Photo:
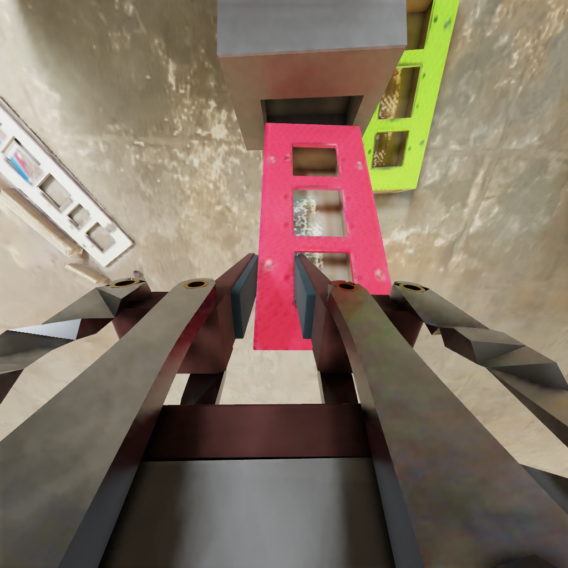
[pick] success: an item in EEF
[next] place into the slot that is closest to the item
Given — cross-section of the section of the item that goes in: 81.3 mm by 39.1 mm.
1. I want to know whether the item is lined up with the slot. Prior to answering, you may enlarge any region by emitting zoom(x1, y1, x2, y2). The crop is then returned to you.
zoom(140, 30, 450, 340)
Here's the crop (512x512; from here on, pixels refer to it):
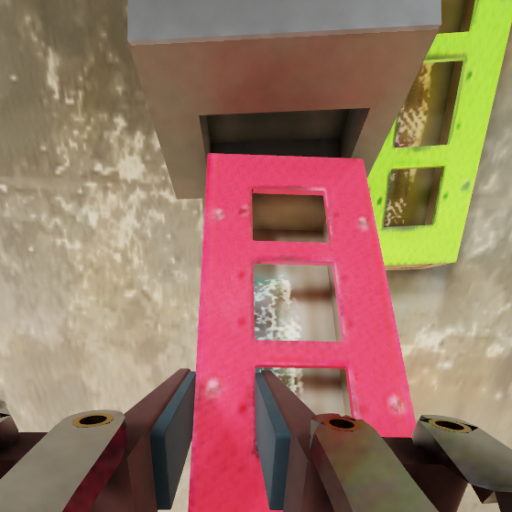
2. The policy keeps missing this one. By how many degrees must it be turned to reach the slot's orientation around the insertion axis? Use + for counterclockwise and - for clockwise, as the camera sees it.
3°
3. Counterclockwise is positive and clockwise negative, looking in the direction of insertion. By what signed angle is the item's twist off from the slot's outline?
-3°
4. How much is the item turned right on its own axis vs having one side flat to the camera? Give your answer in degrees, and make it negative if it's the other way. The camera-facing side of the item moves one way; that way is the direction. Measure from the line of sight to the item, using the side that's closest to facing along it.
13
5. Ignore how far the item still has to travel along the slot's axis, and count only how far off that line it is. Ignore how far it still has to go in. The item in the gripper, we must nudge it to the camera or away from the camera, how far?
To the camera, 8.3 mm.
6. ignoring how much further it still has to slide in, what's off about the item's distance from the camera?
it's too far
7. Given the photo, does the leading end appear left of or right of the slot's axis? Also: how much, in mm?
0.1 mm right
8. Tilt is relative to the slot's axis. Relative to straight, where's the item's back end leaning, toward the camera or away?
It's leaning toward the camera.
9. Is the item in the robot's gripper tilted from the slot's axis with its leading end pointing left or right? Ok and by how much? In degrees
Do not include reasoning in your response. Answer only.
2° left
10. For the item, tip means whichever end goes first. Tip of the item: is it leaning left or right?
Left.
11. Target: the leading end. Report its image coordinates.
x=279, y=196
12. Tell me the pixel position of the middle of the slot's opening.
x=278, y=153
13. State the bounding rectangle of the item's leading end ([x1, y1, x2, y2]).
[207, 153, 363, 229]
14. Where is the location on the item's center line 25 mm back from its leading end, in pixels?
x=281, y=227
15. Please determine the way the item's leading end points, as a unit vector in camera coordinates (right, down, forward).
[0.00, -0.95, 0.30]
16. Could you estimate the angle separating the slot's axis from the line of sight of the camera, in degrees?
45
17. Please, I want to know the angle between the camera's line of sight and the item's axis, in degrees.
34
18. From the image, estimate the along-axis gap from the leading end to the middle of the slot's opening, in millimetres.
17.7
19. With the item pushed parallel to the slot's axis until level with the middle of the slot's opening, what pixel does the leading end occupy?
x=279, y=166
